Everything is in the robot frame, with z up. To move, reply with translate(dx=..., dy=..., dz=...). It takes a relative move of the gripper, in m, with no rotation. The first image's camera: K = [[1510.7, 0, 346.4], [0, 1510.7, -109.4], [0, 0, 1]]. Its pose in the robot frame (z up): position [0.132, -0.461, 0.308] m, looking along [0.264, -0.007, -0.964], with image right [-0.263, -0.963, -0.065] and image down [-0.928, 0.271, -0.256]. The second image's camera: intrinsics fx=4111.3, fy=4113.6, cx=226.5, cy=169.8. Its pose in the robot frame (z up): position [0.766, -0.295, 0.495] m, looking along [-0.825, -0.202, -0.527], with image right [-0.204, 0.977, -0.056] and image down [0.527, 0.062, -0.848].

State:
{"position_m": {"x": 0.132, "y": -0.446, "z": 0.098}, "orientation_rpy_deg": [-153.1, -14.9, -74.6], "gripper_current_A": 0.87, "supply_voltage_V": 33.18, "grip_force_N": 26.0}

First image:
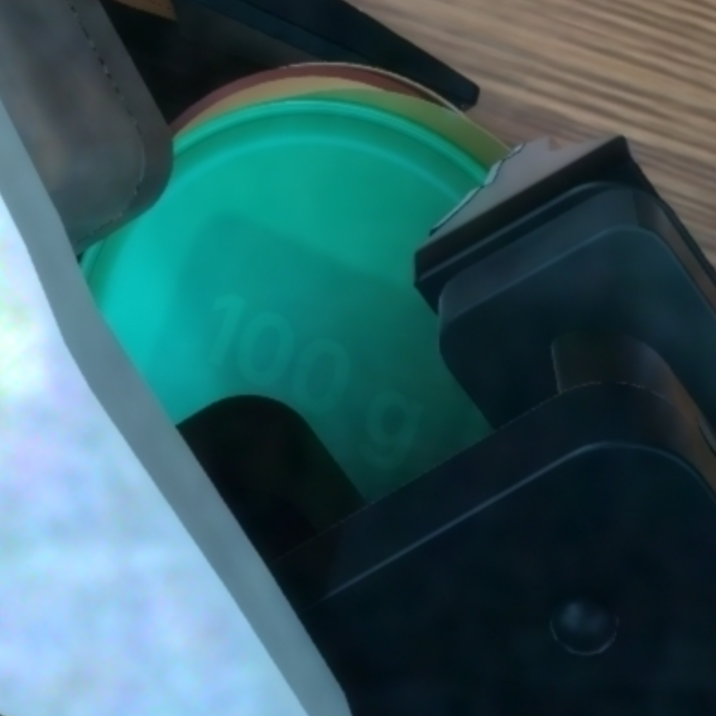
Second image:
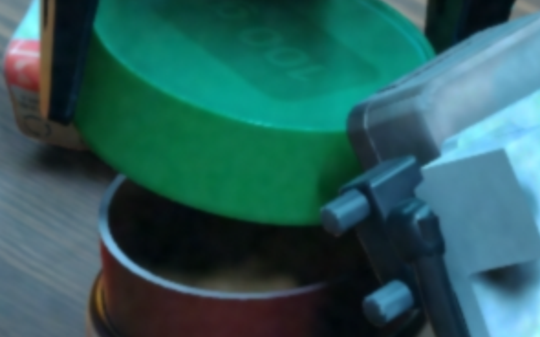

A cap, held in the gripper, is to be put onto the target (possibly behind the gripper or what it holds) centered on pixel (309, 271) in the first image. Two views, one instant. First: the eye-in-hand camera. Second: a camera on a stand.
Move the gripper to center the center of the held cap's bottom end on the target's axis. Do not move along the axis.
translate(dx=0.011, dy=0.004, dz=0.000)
